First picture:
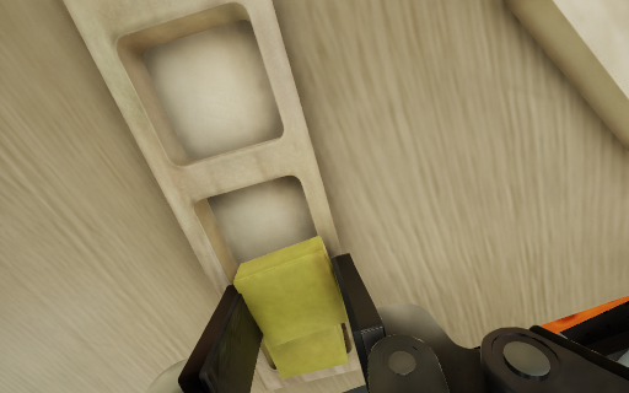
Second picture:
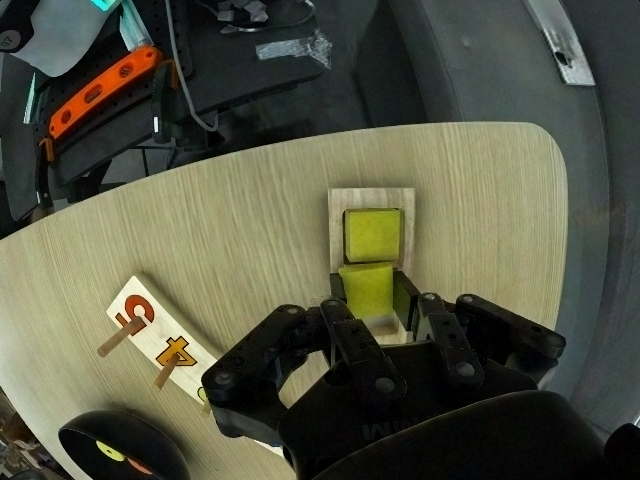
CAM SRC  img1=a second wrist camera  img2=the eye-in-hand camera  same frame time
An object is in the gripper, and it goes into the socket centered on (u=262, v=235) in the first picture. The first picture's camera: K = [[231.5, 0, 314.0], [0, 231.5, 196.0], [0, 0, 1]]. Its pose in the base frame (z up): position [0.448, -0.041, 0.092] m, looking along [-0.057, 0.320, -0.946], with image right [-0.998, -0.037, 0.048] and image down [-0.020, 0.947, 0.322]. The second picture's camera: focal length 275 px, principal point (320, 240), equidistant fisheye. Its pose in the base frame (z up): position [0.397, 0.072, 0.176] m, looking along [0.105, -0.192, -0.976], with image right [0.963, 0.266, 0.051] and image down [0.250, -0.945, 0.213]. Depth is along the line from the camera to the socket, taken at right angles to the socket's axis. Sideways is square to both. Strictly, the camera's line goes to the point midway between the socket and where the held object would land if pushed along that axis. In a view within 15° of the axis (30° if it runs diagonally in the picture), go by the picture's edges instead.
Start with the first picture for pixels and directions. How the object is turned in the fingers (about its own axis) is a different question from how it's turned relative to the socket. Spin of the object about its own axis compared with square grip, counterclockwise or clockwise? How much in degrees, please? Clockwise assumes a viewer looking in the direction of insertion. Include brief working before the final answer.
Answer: Across its leading end, its midline runs from (257, 295) to (333, 268)
Square in the fingers, that would run from (255, 292) to (334, 271)
So it's rolled about 5° counterclockwise
Final answer: Counterclockwise, 5°
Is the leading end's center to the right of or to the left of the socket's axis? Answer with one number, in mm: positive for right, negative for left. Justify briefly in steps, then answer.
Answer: Leading end at (295, 282), socket at (262, 235)
Gap along the axis ≈ 4.2 mm
Pushed straight in, it lands at (295, 274)
Its miss has a component of 39.4 px right
Scale that way ≈ 2.61 px/mm
Offset = 39.4 / 2.61 = 15.1 mm
Final answer: 15.1
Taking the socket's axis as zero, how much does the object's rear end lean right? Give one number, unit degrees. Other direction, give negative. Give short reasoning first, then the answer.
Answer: Leading end at (295, 282)
10 mm back along its center line: (295, 301)
If it were straight, that would be at (294, 301)
The difference has a component of 0.7 px right
At about 2.92 px/mm, that's 0.7 / 2.92 = 0.2 mm
Its rear end leans asin(0.2 / 10) = 1° that way, so its leading end points left
Final answer: 1
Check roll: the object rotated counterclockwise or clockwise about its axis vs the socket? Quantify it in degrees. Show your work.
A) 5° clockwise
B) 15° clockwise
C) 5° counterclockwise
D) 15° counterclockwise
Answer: Across its leading end, its midline runs from (257, 295) to (333, 268)
Matched to the socket, that would run from (255, 292) to (334, 271)
So it's rolled about 5° counterclockwise
Final answer: C
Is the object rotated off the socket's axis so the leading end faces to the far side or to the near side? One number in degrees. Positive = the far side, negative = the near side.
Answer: 0
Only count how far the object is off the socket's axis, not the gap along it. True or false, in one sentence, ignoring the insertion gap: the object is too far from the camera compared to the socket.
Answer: True, it is too far from the camera.
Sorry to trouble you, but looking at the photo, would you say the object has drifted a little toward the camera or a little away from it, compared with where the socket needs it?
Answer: away
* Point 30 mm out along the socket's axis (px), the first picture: (242, 292)
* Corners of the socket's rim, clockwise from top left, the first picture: (189, 202), (298, 172), (326, 264), (231, 288)
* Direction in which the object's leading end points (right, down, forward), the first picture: [-0.07, -0.32, 0.94]
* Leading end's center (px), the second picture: (365, 288)
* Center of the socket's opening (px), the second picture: (372, 312)
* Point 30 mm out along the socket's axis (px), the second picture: (384, 336)
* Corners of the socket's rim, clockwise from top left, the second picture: (343, 288), (402, 284), (398, 333), (343, 339)
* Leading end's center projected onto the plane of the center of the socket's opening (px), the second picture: (363, 285)
